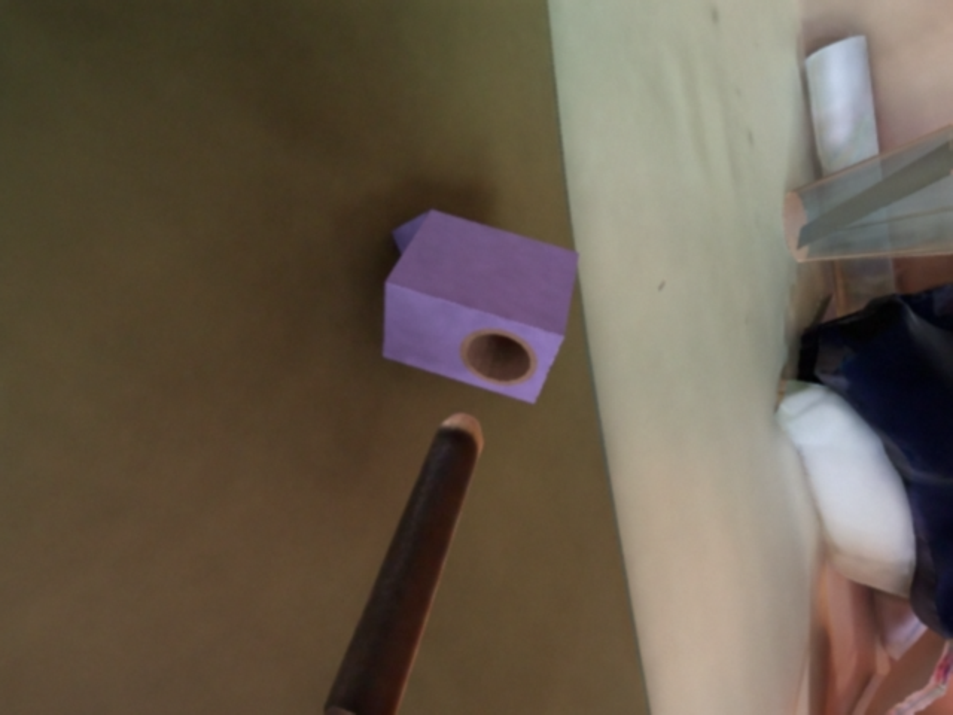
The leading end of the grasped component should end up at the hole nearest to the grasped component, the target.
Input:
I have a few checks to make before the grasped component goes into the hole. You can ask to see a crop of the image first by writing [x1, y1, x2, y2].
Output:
[390, 290, 680, 580]
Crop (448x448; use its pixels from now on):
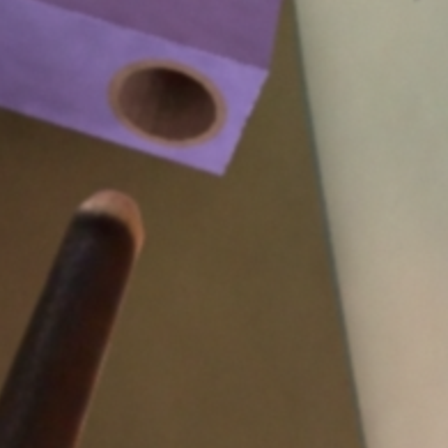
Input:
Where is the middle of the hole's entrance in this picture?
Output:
[166, 105]
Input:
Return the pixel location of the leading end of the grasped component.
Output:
[115, 205]
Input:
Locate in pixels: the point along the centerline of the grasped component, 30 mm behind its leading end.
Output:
[49, 385]
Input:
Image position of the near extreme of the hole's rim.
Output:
[178, 70]
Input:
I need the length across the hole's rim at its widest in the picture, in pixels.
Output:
103 px
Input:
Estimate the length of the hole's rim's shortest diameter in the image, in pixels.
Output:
69 px
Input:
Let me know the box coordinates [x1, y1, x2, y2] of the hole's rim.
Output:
[117, 67, 216, 140]
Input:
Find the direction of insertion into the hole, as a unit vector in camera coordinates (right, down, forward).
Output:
[0.25, -0.70, 0.67]
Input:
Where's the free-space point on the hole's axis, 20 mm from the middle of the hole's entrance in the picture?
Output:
[138, 198]
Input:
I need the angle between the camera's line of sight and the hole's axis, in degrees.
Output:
47 degrees
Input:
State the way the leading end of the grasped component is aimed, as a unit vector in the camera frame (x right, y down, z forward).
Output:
[0.27, -0.69, 0.67]
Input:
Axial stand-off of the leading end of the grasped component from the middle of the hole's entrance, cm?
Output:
1.9 cm
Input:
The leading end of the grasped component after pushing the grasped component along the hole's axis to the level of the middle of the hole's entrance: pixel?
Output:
[143, 119]
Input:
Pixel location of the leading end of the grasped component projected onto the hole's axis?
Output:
[139, 192]
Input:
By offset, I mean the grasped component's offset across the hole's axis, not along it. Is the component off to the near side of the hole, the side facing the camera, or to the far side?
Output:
far
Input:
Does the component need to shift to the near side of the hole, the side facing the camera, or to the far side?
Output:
near
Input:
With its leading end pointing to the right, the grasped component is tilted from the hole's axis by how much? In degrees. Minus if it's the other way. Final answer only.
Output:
1
